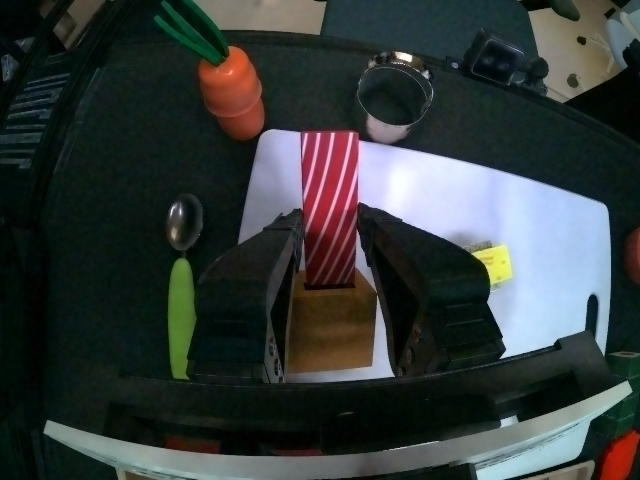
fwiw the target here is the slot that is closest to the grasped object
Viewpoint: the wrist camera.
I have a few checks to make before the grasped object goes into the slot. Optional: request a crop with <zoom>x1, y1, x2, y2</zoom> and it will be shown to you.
<zoom>210, 80, 450, 320</zoom>
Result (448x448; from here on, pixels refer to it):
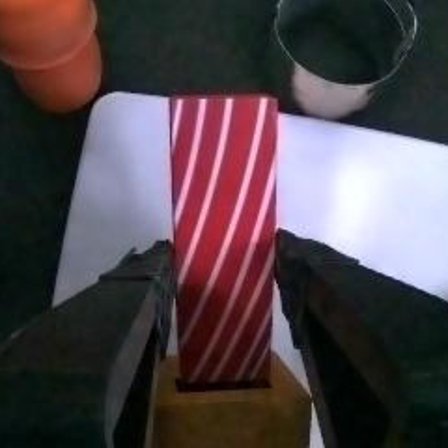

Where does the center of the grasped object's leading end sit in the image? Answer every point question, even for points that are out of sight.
(223, 373)

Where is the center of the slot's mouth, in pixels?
(222, 382)

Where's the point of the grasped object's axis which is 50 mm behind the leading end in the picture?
(223, 200)

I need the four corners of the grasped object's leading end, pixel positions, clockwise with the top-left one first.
(178, 366), (263, 360), (270, 379), (180, 386)

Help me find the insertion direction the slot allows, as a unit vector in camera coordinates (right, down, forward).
[0.01, 0.98, 0.21]

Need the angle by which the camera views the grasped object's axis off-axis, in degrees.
57 degrees

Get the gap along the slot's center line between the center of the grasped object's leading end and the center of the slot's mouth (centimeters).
0.27 cm

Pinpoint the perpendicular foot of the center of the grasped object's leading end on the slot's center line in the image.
(222, 374)

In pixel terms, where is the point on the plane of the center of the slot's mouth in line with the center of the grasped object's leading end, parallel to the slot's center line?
(223, 381)

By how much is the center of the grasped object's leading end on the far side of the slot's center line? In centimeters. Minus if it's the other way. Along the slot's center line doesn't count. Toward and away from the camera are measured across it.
0.09

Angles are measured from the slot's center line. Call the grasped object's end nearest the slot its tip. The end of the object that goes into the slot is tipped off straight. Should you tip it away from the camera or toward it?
toward

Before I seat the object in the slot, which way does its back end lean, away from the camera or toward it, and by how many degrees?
Toward the camera, by 13 degrees.

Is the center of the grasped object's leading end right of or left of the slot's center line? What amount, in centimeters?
Right, 0.02 cm

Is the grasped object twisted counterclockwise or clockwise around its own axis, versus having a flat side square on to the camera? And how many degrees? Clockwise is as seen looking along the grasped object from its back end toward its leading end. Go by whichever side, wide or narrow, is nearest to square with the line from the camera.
Counterclockwise, 8 degrees

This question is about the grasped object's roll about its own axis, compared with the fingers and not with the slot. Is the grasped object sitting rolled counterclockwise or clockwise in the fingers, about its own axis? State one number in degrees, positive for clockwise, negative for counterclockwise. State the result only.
-4
